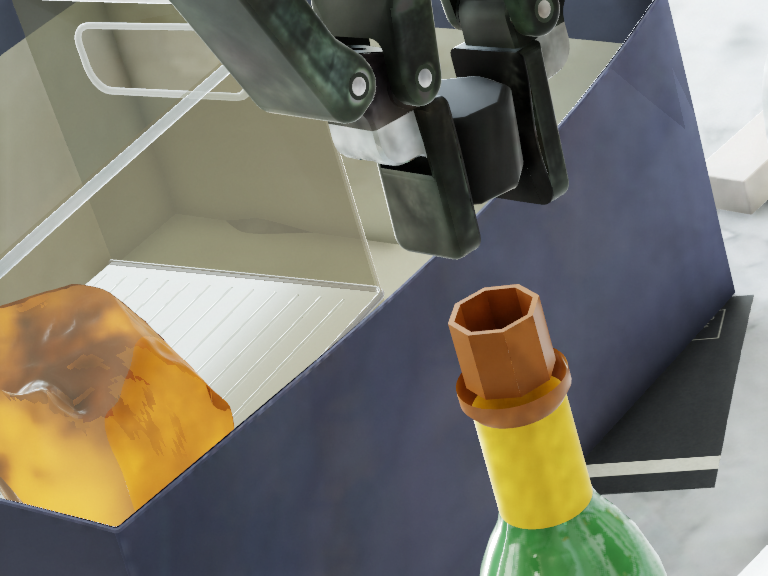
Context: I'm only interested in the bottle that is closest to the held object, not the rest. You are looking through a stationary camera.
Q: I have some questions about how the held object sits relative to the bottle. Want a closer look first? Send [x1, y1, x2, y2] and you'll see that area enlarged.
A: [300, 110, 630, 440]
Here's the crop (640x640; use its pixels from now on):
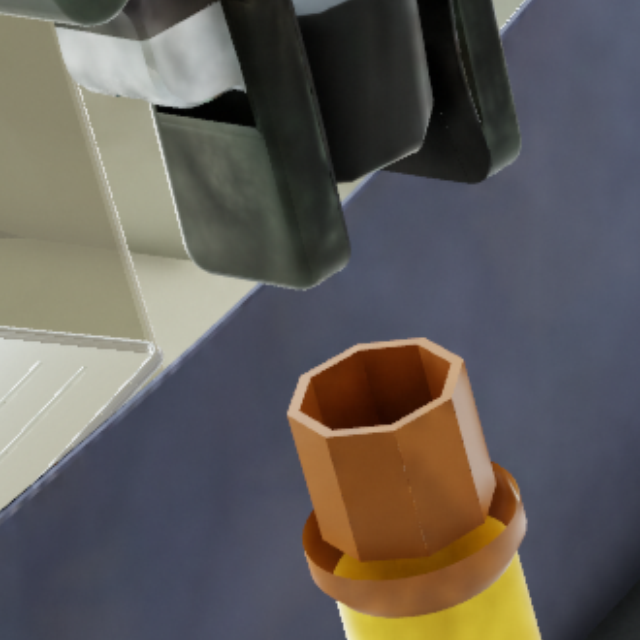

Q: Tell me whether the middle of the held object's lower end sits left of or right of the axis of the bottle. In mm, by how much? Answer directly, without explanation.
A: Right, 2.0 mm

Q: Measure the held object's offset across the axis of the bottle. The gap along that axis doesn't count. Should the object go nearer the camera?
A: Yes

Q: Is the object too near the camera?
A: No

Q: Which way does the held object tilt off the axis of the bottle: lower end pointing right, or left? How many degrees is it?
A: Left, 4°

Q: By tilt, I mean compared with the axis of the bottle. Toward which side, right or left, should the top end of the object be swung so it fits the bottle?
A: left

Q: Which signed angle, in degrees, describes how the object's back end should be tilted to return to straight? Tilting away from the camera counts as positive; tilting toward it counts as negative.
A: -3°

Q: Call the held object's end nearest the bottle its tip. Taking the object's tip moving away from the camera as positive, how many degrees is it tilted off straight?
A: -3°

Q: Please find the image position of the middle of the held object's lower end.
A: (325, 143)

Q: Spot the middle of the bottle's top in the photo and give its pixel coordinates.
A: (374, 387)

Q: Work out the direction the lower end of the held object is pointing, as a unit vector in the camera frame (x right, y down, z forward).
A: [0.18, 0.88, 0.45]

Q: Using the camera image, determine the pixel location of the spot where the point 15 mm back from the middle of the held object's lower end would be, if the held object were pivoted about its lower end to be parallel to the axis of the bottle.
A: (294, 32)

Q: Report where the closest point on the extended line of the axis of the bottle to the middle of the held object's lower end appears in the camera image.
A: (313, 162)

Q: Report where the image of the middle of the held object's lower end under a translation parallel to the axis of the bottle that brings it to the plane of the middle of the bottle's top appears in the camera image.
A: (386, 367)
